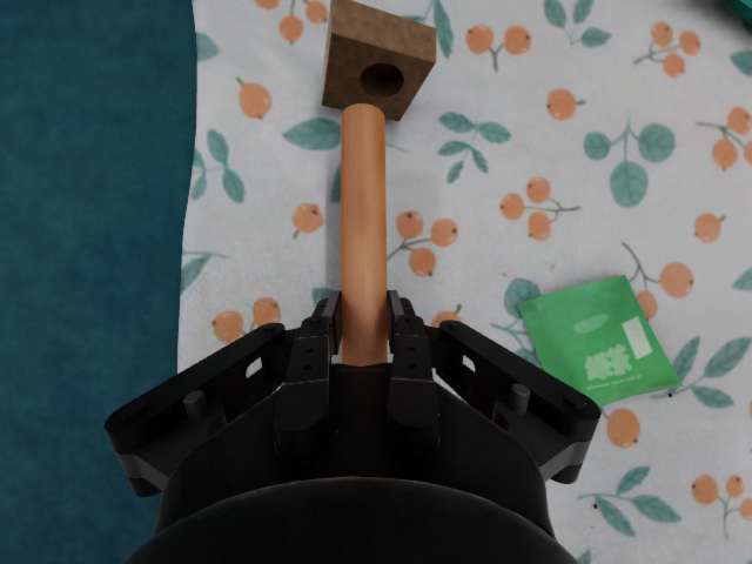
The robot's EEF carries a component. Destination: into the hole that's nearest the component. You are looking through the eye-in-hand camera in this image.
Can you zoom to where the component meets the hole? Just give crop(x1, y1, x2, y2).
crop(180, 0, 460, 280)
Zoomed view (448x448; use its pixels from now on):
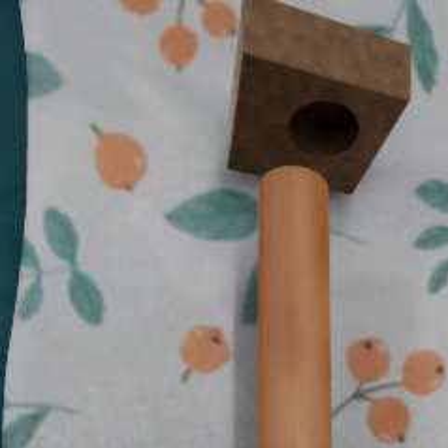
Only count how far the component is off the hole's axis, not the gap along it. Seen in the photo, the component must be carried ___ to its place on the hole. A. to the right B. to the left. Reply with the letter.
A
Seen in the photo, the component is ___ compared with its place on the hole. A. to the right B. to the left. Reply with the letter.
B
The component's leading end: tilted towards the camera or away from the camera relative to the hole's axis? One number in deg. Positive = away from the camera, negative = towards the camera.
0
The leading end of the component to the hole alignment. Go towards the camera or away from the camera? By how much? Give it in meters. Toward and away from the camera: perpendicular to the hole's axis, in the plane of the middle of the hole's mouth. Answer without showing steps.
0.0029 m away
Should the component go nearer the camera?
No
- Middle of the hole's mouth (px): [323, 130]
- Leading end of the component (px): [293, 187]
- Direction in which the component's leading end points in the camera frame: [-0.01, -1.00, 0.01]
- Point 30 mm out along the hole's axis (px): [323, 207]
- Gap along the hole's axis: 0.0244 m
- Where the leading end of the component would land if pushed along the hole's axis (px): [293, 124]
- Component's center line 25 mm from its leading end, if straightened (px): [293, 252]
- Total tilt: 1 deg
